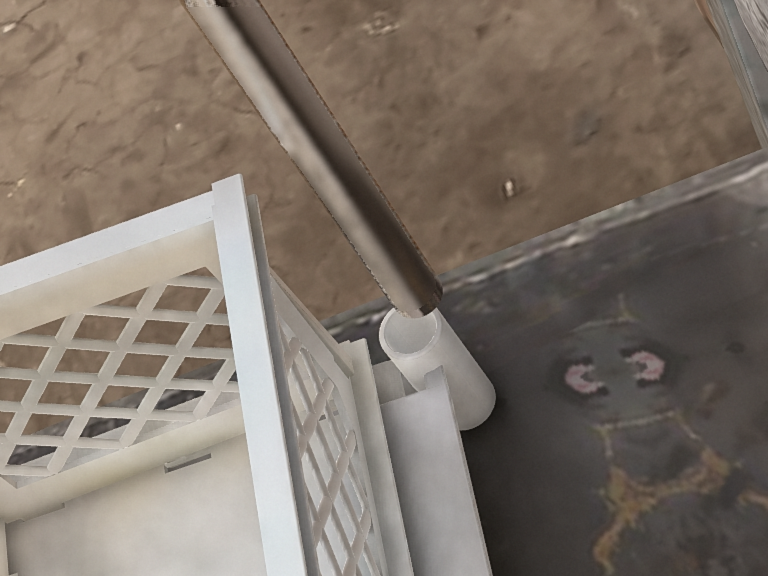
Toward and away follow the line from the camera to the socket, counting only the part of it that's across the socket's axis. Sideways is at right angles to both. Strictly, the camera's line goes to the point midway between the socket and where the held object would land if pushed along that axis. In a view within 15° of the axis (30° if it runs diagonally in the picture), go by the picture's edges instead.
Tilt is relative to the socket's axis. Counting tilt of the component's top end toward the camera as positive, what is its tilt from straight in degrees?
2°

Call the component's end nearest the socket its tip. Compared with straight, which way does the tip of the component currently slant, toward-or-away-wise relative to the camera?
Away from the camera

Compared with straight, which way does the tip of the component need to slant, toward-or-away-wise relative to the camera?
Toward the camera

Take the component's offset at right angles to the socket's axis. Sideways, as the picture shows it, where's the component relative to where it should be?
Too far right

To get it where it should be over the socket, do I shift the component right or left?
left

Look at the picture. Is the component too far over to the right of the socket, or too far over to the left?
right

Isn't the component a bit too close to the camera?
Yes
